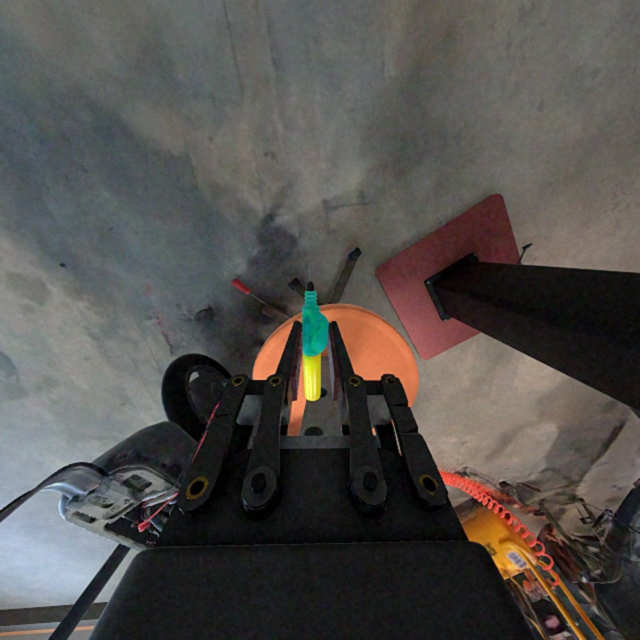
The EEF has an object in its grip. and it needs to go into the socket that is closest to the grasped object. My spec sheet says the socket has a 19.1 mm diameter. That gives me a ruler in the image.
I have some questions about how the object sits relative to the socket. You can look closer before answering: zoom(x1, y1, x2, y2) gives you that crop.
zoom(280, 320, 420, 460)
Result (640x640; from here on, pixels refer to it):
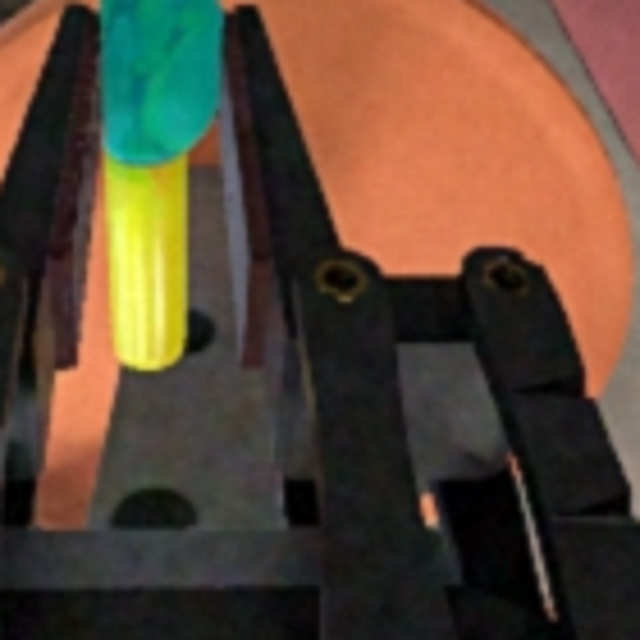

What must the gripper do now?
Tilt the object's rear end 4 deg toward the camera, pivoting on its leading end. Shift the object 12.6 mm toward the camera. Then guide it straight in.
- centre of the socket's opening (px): (154, 524)
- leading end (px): (149, 356)
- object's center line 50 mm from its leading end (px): (145, 145)
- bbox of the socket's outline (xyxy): [110, 486, 198, 566]
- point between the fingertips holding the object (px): (161, 61)
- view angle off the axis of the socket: 40 deg
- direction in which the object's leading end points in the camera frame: [0.01, 0.96, 0.27]
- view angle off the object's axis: 53 deg
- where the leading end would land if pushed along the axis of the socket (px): (154, 475)
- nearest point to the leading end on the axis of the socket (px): (149, 400)
